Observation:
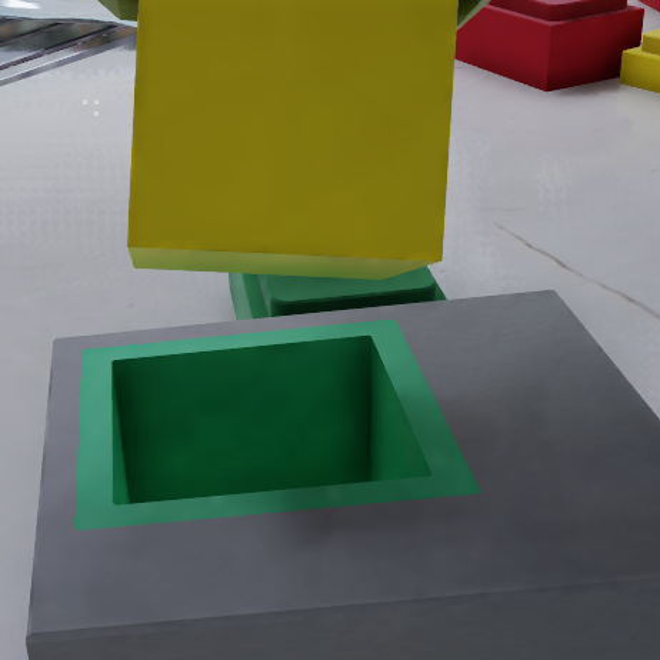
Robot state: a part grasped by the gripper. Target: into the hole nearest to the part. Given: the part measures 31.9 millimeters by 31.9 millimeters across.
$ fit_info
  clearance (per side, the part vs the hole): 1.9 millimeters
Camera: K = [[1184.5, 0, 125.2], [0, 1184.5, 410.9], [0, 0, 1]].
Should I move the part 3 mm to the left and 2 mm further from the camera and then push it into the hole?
Not yet. Tilt the part's upper end 6° to the left and 27° nearer to the camera, pivoting on its bottom. Then make that move, and slide it straight in.
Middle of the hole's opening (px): [254, 411]
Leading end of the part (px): [269, 265]
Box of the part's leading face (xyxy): [126, 246, 443, 279]
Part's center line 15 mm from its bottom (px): [276, 132]
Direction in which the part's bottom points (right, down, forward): [-0.05, 1.00, 0.05]
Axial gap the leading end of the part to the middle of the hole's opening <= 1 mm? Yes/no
No
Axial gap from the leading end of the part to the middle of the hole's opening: 20 mm
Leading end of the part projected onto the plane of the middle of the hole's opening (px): [276, 418]
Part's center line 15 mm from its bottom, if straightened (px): [263, 136]
